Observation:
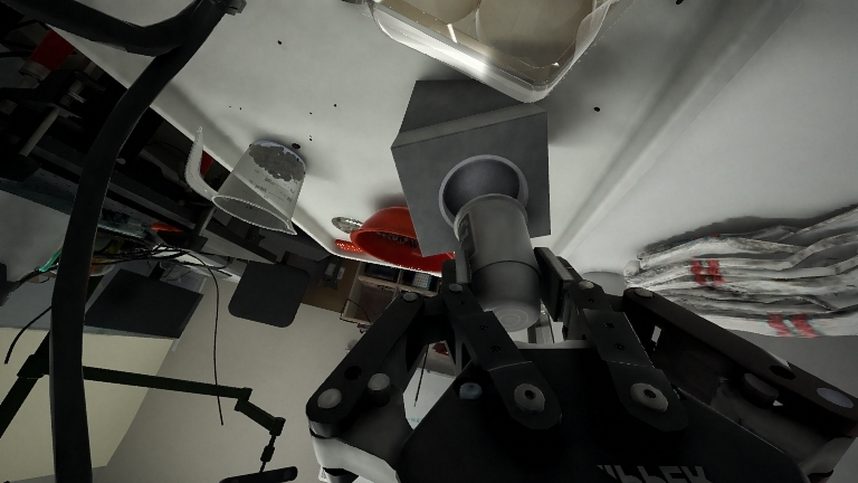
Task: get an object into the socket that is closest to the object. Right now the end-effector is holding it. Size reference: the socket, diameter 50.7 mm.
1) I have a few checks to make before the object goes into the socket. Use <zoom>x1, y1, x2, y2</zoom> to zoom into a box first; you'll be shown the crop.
<zoom>340, 130, 600, 390</zoom>
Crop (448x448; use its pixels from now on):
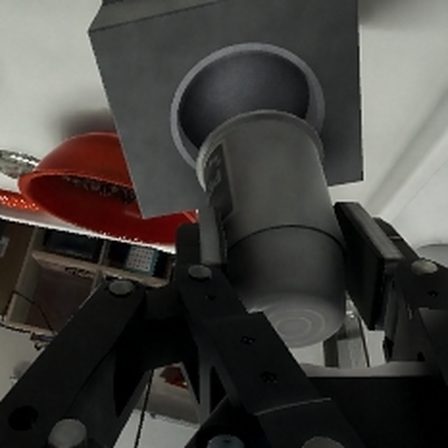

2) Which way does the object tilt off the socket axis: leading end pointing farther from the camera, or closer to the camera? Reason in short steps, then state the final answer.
If it were straight, the object would be seen about 29° from end-on
It's seen about 40° from end-on
Its back end leans 40 - 29 = 11° farther from the camera, so its leading end points closer to the camera
So: closer

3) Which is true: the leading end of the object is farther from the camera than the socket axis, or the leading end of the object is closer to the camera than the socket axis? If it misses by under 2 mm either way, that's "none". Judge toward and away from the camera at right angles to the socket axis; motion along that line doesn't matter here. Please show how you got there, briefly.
Leading end at [258, 161], socket at [246, 119]
Gap along the axis ≈ 5.1 mm
Pushed straight in, it lands at [256, 154]
Its miss has a component of 37.0 px farther from the camera
Scale that way ≈ 2.4 px/mm
Offset = 37.0 / 2.4 = 15.4 mm
So: farther

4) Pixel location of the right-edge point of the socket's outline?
[316, 98]

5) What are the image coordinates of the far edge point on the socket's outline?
[262, 176]

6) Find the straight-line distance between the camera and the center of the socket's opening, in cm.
19.5 cm
